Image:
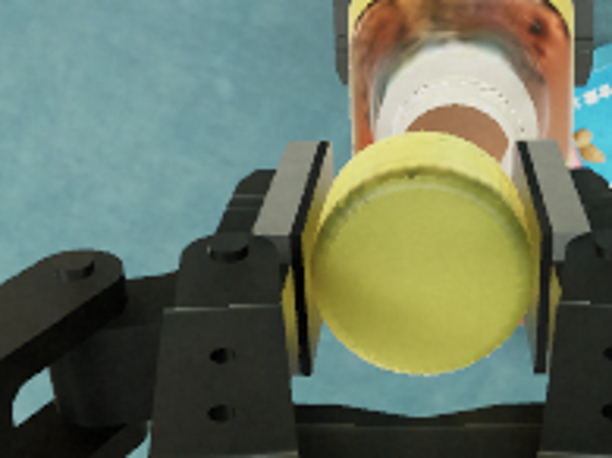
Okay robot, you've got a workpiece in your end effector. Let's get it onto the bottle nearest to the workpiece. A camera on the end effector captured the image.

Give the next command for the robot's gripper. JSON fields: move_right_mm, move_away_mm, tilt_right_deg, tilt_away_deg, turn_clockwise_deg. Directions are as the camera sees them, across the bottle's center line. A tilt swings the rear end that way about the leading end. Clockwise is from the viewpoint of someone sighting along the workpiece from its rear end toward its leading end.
{"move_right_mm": 3.7, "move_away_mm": -0.9, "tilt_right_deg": -3, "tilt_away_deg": 1, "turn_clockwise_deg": 0}
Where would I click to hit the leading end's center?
(423, 226)
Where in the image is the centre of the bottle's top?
(454, 159)
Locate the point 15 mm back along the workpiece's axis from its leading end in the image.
(422, 263)
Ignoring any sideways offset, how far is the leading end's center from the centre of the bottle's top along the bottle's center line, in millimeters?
35.2 mm
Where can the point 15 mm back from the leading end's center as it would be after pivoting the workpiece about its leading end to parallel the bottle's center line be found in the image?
(416, 263)
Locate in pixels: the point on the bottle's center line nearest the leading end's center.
(447, 224)
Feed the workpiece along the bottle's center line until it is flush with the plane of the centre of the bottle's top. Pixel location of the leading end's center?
(434, 161)
